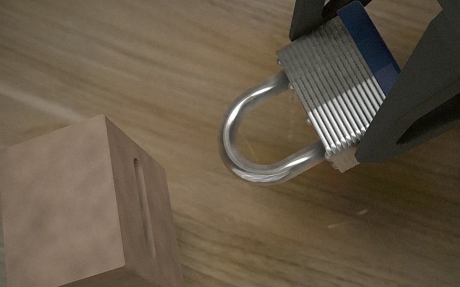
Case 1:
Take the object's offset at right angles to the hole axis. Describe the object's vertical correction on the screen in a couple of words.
Move it down
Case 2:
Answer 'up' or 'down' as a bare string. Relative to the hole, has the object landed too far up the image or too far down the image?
up
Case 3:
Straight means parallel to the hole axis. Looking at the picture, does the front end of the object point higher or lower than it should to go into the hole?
lower
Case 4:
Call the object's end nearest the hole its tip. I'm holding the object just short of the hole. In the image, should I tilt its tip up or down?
Up
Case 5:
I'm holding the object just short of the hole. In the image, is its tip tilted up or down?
Down
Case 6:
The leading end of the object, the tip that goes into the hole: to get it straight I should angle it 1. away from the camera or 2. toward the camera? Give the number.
1
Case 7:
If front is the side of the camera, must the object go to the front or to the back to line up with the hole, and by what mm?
To the front, 4 mm.
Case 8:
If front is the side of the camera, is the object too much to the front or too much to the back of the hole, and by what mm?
Too much to the back, 4 mm.
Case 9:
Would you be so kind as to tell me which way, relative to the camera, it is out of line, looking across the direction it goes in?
Away from the camera
